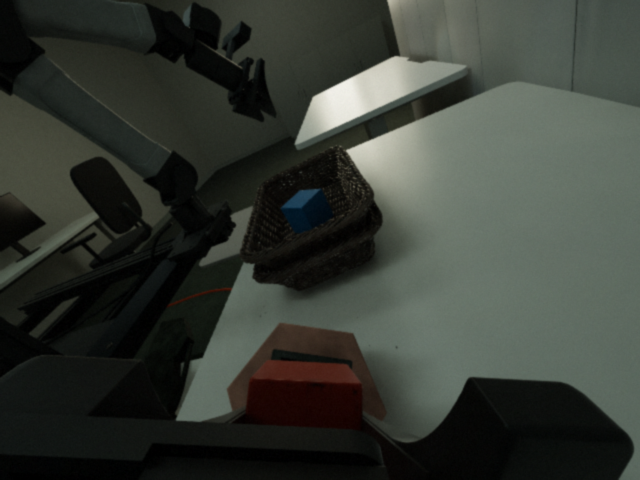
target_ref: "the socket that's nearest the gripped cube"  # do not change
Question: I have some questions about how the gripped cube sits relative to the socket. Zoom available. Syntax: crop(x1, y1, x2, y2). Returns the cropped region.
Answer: crop(210, 300, 390, 480)
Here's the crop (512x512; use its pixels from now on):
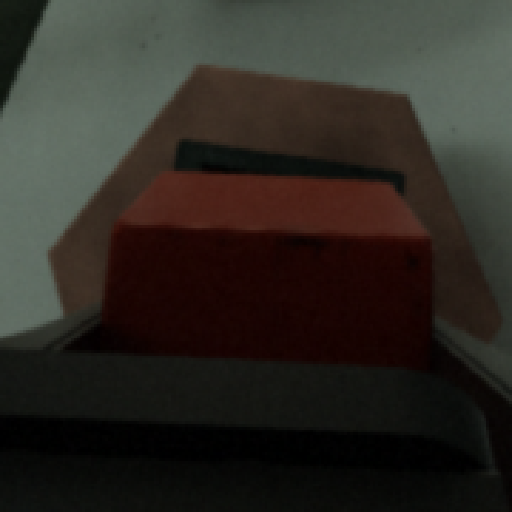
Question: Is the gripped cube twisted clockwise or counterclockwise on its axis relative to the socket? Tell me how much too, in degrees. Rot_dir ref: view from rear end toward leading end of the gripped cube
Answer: counterclockwise, 5°
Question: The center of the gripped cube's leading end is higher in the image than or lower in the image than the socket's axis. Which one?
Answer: higher
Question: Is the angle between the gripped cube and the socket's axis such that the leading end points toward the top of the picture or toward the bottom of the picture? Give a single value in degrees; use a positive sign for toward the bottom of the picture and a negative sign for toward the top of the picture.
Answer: -6
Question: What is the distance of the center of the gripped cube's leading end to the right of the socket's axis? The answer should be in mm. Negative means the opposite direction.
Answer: -0.8
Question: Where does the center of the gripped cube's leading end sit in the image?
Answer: (269, 306)
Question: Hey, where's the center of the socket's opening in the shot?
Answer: (274, 287)
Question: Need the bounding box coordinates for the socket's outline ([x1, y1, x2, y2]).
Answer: [152, 161, 385, 426]
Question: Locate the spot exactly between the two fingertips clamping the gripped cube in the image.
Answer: (262, 320)
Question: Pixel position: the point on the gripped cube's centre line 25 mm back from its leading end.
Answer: (266, 354)
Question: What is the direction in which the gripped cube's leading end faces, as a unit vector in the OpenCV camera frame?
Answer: [-0.03, 0.26, 0.96]
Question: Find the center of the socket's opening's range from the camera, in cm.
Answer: 22.3 cm
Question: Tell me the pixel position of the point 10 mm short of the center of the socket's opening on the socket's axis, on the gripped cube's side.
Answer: (274, 295)
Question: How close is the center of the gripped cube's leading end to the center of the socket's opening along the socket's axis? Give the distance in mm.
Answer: Hard to tell from nearly end-on: roughly 23 to 46 mm. A side view would settle it.
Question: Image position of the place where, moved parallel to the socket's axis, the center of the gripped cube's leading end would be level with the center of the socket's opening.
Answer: (271, 276)
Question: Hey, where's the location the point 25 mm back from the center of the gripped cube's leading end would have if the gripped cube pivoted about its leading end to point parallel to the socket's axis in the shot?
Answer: (267, 337)
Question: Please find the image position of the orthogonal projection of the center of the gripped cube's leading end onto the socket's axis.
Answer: (272, 320)
